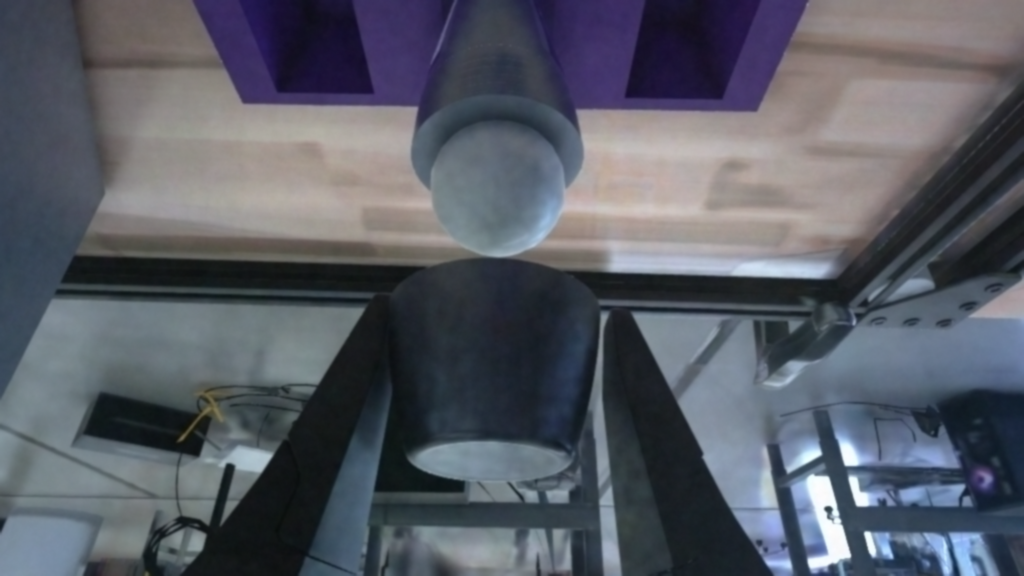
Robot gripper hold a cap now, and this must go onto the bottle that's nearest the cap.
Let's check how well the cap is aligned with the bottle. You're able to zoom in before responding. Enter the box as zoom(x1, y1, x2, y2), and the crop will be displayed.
zoom(290, 130, 730, 570)
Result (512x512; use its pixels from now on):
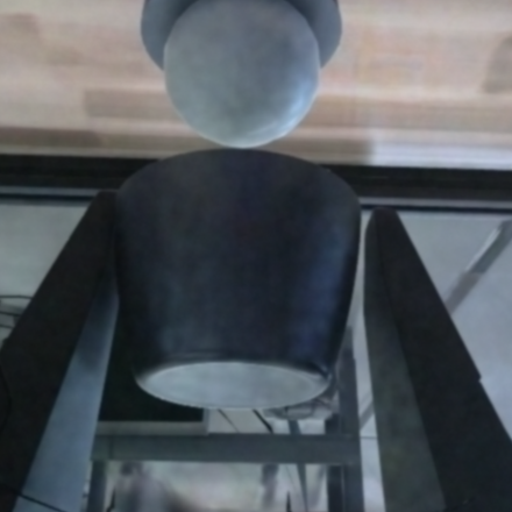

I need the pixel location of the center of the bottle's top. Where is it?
[240, 131]

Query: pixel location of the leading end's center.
[238, 216]

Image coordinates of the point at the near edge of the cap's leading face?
[240, 147]

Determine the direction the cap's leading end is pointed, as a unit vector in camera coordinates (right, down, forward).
[0.02, -0.85, 0.52]

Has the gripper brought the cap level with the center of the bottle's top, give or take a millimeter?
no

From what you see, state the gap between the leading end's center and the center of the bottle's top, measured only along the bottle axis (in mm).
20.6 mm

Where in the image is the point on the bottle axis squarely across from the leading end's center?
[237, 220]

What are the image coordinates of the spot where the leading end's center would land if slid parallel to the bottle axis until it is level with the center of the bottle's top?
[241, 127]

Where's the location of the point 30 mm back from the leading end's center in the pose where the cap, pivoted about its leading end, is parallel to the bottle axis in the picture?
[232, 380]

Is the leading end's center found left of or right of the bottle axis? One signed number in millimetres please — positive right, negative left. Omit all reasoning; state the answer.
0.2

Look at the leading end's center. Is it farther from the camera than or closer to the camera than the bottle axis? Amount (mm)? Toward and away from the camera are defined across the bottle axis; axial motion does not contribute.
closer, 1.6 mm
